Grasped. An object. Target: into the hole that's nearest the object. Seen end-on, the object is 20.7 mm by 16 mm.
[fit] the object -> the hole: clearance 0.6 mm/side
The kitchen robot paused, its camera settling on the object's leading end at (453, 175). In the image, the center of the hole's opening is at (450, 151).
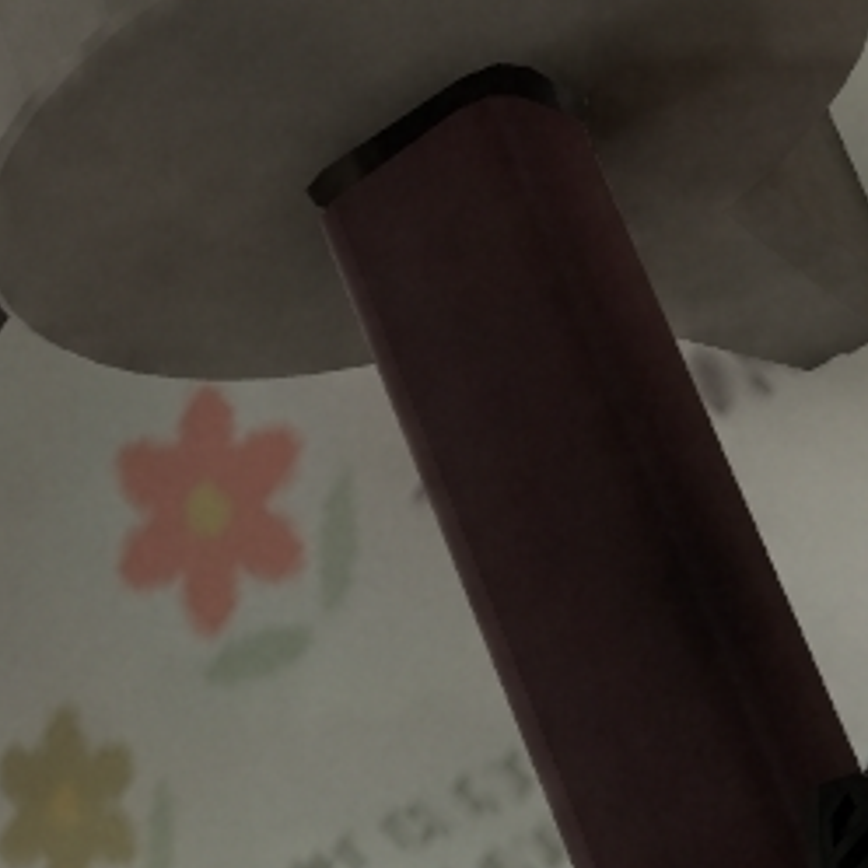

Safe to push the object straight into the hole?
Not yet. Twist the object 5° clockwise, as seen from its back end. Then push it straight in.
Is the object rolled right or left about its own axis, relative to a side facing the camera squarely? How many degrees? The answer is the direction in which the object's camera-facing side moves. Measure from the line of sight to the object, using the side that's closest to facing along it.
29° left
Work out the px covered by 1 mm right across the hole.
12.2
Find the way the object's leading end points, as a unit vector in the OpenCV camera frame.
[-0.38, -0.89, 0.25]
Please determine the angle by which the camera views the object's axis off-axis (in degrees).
64
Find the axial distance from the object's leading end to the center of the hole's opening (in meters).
0.002
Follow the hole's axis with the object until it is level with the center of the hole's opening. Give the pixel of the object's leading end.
(444, 152)
